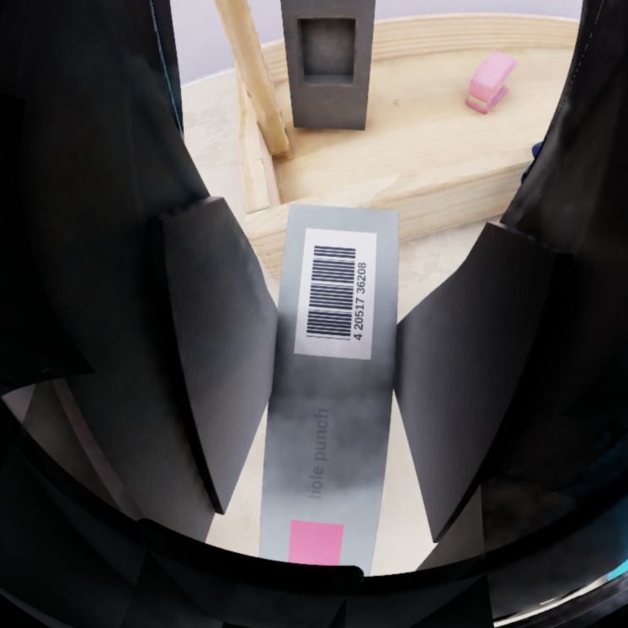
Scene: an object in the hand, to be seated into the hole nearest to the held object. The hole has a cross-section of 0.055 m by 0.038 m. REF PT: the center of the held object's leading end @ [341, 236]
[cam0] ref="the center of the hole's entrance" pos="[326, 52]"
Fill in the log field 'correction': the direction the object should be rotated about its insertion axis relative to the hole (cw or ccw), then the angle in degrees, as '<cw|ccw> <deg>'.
ccw 2
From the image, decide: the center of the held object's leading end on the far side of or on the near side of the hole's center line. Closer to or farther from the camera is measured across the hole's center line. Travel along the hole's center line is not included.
near side
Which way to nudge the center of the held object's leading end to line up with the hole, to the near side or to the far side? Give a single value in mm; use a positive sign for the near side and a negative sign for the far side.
-2.1
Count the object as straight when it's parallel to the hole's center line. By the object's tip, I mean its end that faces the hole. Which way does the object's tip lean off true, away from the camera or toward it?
Toward
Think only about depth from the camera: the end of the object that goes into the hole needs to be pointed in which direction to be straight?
Away from the camera
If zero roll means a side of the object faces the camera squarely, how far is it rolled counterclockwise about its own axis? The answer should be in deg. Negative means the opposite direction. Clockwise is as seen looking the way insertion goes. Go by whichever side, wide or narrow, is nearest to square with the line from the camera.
-1
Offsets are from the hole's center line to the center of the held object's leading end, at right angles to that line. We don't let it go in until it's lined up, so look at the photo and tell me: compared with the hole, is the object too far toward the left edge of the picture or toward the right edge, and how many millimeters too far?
Toward the right edge, 17.7 mm
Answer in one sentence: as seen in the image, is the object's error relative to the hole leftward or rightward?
Its error is rightward.
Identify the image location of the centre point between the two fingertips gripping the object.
[337, 307]
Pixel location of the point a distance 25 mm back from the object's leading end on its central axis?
[335, 301]
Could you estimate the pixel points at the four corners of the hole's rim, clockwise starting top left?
[296, 17], [355, 18], [352, 85], [301, 83]
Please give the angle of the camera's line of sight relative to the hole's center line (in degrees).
27
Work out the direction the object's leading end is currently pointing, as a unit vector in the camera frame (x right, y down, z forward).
[0.09, -0.94, 0.33]
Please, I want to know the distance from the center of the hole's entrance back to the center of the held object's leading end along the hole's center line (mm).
148.9
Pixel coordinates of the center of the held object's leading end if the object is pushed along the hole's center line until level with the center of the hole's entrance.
[352, 53]
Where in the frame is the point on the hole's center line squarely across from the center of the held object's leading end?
[294, 234]
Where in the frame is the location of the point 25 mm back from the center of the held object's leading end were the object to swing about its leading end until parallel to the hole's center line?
[336, 298]
